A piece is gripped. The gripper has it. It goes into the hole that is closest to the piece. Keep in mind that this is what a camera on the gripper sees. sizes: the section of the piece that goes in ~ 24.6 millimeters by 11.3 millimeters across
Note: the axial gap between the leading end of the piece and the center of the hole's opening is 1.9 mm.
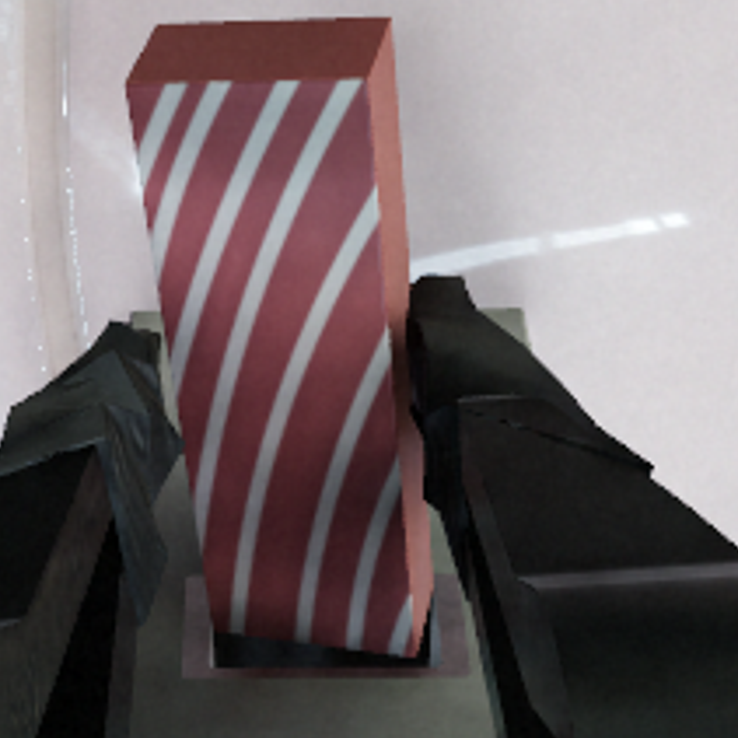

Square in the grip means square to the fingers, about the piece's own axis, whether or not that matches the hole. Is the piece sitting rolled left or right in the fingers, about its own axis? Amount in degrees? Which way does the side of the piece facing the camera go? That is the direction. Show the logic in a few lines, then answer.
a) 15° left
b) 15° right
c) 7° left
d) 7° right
Across its leading end, its midline runs from [225, 598] to [425, 623]
Square in the fingers, that would run from [221, 618] to [427, 602]
So it's rolled about 15° left
So: a
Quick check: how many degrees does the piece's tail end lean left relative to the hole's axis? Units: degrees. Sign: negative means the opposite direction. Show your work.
Leading end at [323, 610]
50 mm back along its center line: [278, 270]
If it were straight, that would be at [327, 257]
The difference has a component of 48.9 px left
At about 9.58 px/mm, that's 48.9 / 9.58 = 5.1 mm
Its tail end leans asin(5.1 / 50) = 6° that way, so its leading end points right
So: 6
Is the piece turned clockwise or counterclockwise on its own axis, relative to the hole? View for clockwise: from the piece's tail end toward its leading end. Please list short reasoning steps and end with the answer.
Across its leading end, its midline runs from [225, 598] to [425, 623]
Matched to the hole, that would run from [221, 618] to [427, 602]
So it's rolled about 15° clockwise
So: Clockwise
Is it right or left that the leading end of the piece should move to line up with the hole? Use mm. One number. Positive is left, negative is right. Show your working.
Leading end at [323, 610], hole at [324, 624]
Gap along the axis ≈ 1.9 mm
Pushed straight in, it lands at [323, 622]
Its miss has a component of 0.3 px left
Scale that way ≈ 8.44 px/mm
Offset = 0.3 / 8.44 = 0.0 mm
So: 0.0
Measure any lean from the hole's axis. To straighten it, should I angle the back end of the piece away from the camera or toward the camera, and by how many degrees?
Away from the camera, 2 degrees
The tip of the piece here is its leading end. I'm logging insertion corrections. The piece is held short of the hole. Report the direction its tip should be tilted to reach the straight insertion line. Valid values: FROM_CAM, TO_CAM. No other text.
TO_CAM
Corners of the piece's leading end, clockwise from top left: [238, 565], [434, 588], [416, 659], [212, 632]
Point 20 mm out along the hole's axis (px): [325, 494]
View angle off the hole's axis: 46°
